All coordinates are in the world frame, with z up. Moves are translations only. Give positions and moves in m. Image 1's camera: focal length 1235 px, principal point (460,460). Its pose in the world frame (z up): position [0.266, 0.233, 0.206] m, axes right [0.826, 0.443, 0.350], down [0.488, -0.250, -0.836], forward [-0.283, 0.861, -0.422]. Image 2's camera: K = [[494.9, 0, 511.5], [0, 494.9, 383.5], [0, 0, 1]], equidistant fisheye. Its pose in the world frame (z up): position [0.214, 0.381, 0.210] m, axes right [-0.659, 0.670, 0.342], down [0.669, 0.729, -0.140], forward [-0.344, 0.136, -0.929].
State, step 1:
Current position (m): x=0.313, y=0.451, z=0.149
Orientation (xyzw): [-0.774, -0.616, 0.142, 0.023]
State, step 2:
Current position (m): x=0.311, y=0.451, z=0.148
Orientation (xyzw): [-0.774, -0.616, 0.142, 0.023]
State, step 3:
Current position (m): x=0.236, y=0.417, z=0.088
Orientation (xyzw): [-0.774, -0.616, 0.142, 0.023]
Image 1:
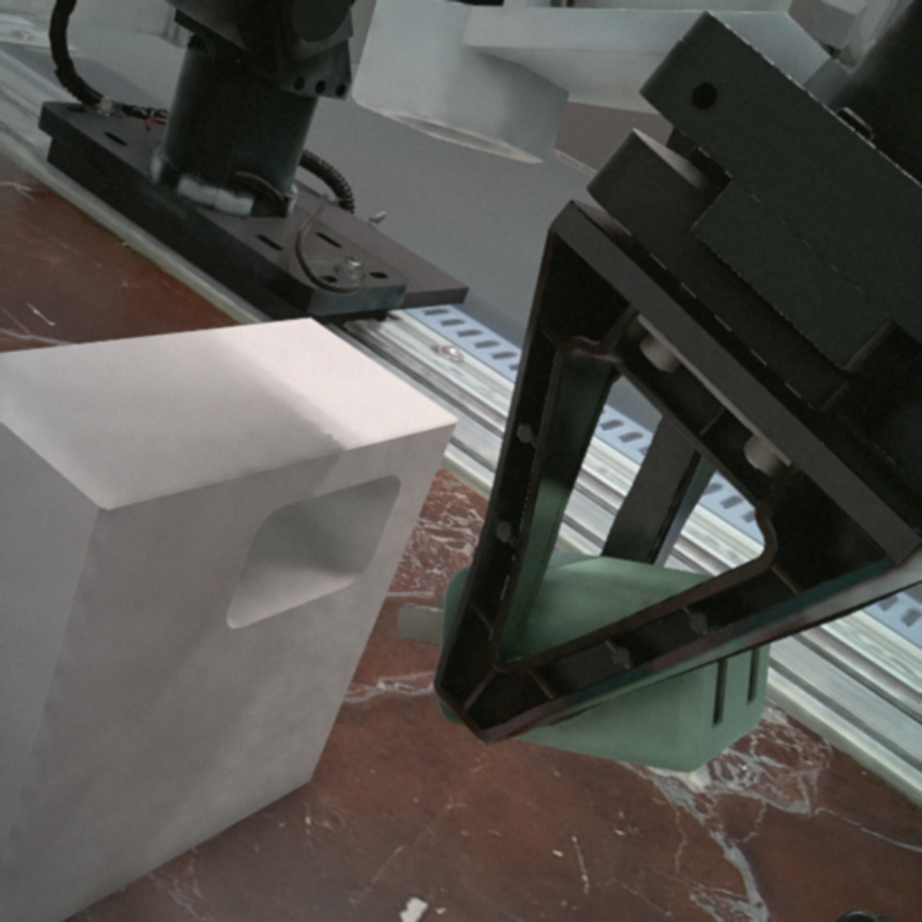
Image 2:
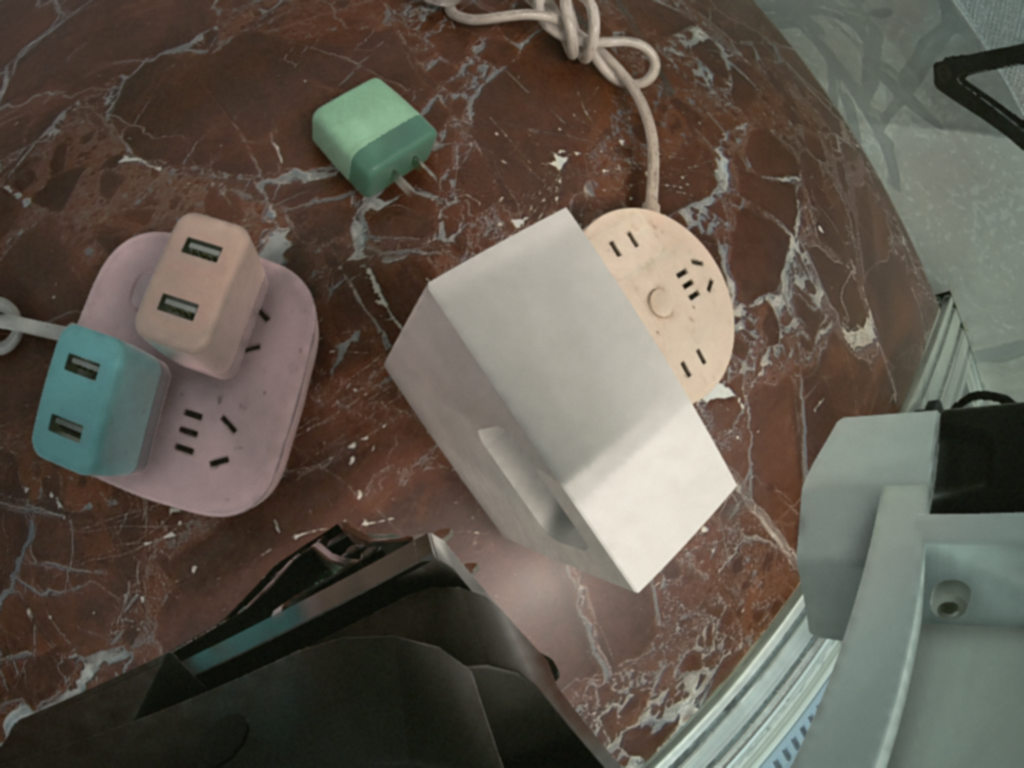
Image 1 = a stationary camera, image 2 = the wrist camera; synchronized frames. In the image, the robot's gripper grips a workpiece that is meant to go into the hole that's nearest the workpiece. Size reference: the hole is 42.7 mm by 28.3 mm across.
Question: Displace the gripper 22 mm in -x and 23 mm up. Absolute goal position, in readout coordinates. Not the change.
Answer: x=0.214, y=0.417, z=0.111
